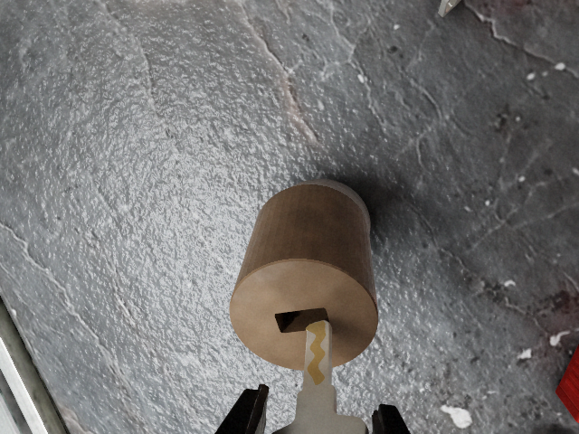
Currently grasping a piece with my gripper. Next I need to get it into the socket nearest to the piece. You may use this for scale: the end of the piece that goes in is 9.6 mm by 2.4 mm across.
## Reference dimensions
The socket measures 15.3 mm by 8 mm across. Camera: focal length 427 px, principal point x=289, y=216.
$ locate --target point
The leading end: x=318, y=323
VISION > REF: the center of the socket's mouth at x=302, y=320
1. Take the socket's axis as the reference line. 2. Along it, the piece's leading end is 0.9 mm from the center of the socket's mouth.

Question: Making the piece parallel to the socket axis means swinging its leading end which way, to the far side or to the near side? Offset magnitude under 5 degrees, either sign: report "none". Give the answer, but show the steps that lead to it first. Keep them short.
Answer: If it were straight, the piece would be seen about 44° from end-on
It's seen about 44° from end-on
Its rear end leans 44 - 44 = 0°
Answer: none
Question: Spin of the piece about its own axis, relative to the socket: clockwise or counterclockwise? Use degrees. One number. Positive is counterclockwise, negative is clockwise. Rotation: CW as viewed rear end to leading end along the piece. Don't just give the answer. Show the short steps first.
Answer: Across its leading end, its midline runs from x=307, y=326 to x=330, y=320
Matched to the socket, that would run from x=307, y=325 to x=330, y=322
So it's rolled about 10° counterclockwise
Answer: 10
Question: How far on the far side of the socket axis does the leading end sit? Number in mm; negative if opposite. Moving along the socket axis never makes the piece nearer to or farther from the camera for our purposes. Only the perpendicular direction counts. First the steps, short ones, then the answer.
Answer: Leading end at x=318, y=323, socket at x=302, y=320
Gap along the axis ≈ 0.9 mm
Pushed straight in, it lands at x=319, y=321
Its miss has a component of 0.8 px to the near side
Scale that way ≈ 2.54 px/mm
Offset = 0.8 / 2.54 = 0.3 mm
Answer: -0.3
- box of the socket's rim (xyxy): [273, 307, 331, 333]
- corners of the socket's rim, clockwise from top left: x=273, y=313, x=325, y=307, x=331, y=327, x=280, y=333
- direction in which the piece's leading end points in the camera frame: [0.09, -0.50, 0.86]
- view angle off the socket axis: 44 degrees
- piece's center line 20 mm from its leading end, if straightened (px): x=315, y=381
